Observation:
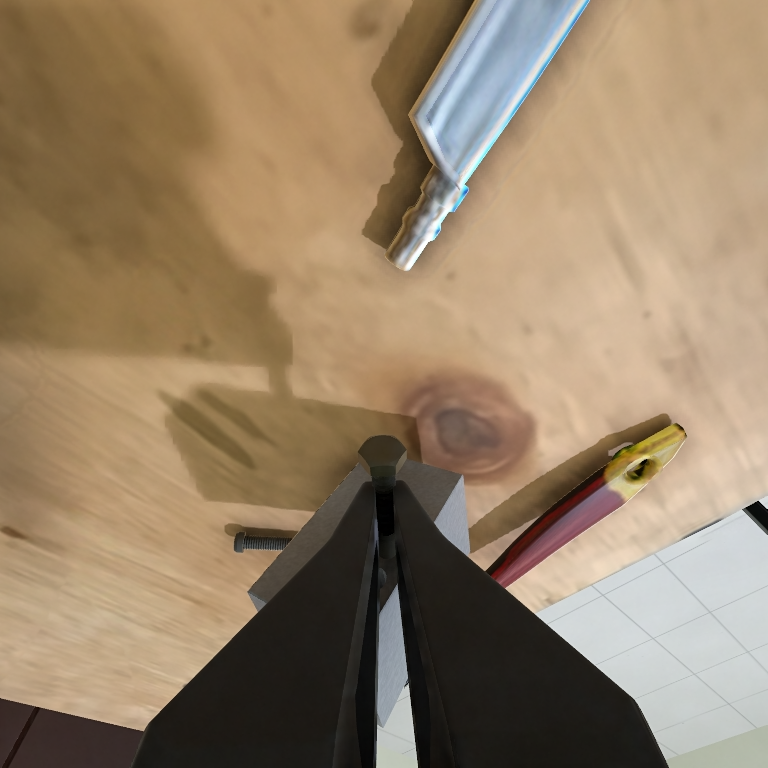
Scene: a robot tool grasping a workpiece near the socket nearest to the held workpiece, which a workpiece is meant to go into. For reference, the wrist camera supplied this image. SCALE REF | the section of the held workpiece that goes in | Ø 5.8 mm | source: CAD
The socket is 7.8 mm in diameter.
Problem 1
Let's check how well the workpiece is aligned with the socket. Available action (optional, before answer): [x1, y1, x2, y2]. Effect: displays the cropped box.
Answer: [340, 480, 490, 630]
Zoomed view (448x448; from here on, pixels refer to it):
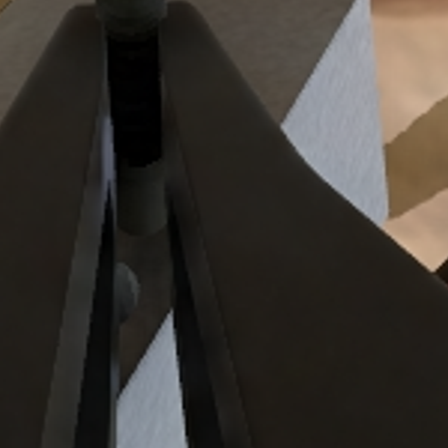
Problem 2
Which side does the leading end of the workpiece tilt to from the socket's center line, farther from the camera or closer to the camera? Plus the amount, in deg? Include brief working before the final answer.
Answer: Leading end at (141, 211)
20 mm back along its center line: (134, 79)
If it were straight, that would be at (105, 65)
The difference has a component of 19.5 px closer to the camera
At about 8.51 px/mm, that's 19.5 / 8.51 = 2.3 mm
Its tail end leans asin(2.3 / 20) = 7° that way, so its leading end points farther from the camera
=> 7 degrees farther
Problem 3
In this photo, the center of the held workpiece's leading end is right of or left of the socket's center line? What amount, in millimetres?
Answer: 6.1 mm right
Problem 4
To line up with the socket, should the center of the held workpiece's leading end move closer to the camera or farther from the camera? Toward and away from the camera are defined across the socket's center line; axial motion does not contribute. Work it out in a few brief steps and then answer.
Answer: Leading end at (141, 211), socket at (96, 295)
Gap along the axis ≈ 2.6 mm
Pushed straight in, it lands at (145, 228)
Its miss has a component of 49.8 px farther from the camera
Scale that way ≈ 9.07 px/mm
Offset = 49.8 / 9.07 = 5.5 mm
=> Closer
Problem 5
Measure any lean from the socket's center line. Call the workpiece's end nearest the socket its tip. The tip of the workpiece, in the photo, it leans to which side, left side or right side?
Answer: left
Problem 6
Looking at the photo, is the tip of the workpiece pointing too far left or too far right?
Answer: It's pointing too far left.
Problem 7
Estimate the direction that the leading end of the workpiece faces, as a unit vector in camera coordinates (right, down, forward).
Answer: [0.03, 0.80, 0.60]
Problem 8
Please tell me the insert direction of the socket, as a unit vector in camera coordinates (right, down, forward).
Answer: [0.16, 0.84, 0.52]
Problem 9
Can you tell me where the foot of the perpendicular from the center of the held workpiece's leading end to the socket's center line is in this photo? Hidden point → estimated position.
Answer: (91, 278)
